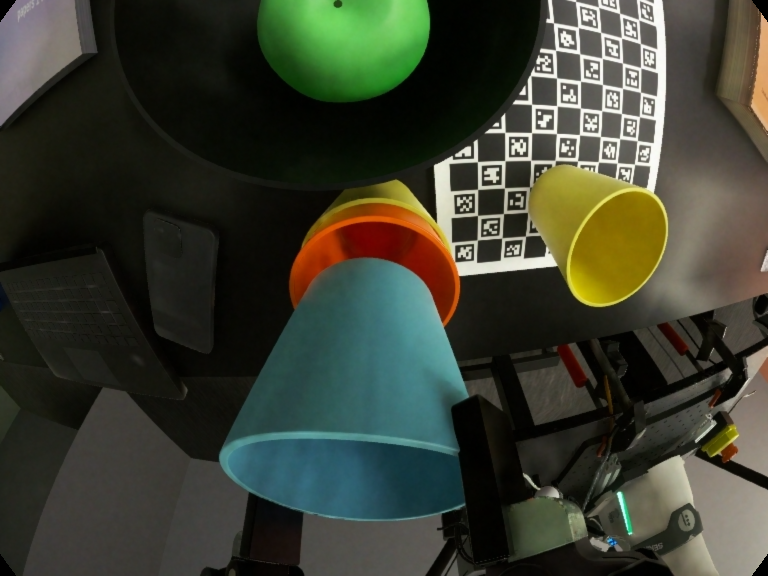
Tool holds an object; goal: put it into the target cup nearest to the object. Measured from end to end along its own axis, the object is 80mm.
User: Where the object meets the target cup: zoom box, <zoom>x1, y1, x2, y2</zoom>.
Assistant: <zoom>210, 70, 660, 520</zoom>
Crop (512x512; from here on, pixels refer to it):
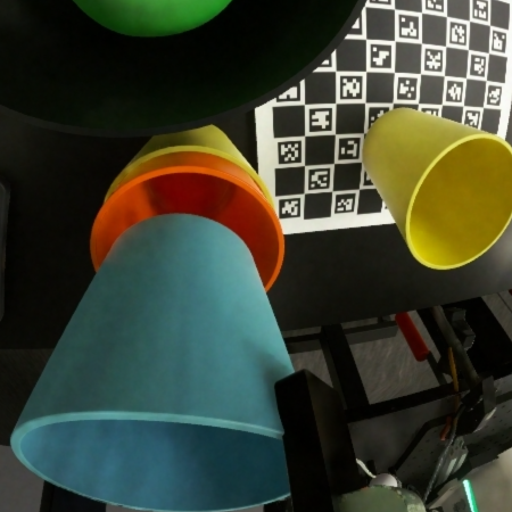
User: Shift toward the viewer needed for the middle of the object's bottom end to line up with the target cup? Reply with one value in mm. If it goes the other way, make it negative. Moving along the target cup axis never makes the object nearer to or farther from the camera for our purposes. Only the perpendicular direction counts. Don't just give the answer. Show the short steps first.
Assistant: Leading end at (180, 274), target cup at (186, 258)
Gap along the axis ≈ 5.5 mm
Pushed straight in, it lands at (180, 266)
Its miss has a component of 7.9 px away from the viewer
Scale that way ≈ 2.0 px/mm
Offset = 7.9 / 2.0 = 4.0 mm
So: 4.0
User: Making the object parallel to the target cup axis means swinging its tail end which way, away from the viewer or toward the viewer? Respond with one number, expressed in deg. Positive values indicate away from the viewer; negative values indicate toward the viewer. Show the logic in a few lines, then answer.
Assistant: If it were straight, the object would be seen about 39° from end-on
It's seen about 41° from end-on
Its tail end leans 41 - 39 = 2° away from the viewer, so its leading end points toward the viewer
So: -2
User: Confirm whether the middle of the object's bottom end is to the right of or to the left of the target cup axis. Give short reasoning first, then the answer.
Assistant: Leading end at (180, 274), target cup at (186, 258)
Gap along the axis ≈ 5.5 mm
Pushed straight in, it lands at (180, 266)
Its miss has a component of 5.8 px to the left
Scale that way ≈ 2.51 px/mm
Offset = 5.8 / 2.51 = 2.3 mm
So: left
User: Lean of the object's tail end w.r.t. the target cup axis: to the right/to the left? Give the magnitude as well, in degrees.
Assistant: 1° left
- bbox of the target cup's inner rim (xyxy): [96, 174, 277, 322]
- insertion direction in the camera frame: [-0.01, -0.57, 0.82]
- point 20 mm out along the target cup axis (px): (186, 292)
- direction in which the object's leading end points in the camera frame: [0.02, -0.60, 0.80]
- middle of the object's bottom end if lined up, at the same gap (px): (186, 266)
